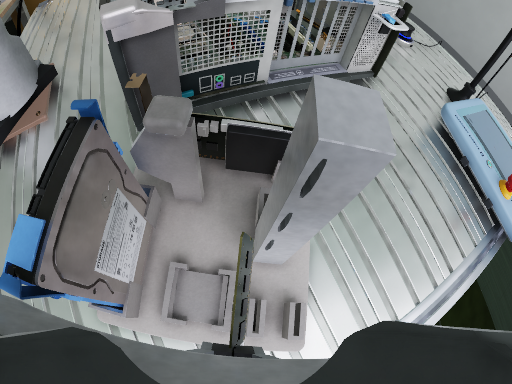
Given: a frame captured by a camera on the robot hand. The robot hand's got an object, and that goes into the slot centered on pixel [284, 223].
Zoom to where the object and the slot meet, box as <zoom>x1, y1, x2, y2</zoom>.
<zoom>160, 150, 370, 360</zoom>
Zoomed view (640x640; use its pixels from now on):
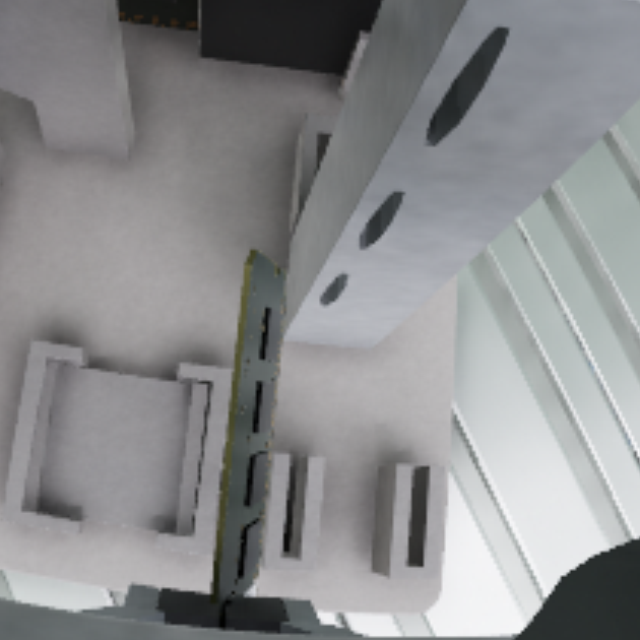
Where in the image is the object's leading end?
(269,261)
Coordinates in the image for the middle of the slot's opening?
(379,222)
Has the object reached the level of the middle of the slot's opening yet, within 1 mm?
No
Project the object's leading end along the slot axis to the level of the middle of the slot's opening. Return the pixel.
(275,202)
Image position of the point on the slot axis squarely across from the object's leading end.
(376,279)
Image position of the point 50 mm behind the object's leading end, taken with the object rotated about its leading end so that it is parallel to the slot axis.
(240,544)
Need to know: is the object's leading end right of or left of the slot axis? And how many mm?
Left, 19.6 mm
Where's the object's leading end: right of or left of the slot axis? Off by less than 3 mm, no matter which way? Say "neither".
Left
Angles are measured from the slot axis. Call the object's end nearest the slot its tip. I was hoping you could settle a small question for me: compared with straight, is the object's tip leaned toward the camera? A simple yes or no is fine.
Yes
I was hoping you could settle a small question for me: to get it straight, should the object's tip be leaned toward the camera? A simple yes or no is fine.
No
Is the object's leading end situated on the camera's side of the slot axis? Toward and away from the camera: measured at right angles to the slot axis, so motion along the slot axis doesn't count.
Yes
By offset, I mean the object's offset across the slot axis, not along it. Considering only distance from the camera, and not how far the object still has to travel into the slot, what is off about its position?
It is too close to the camera
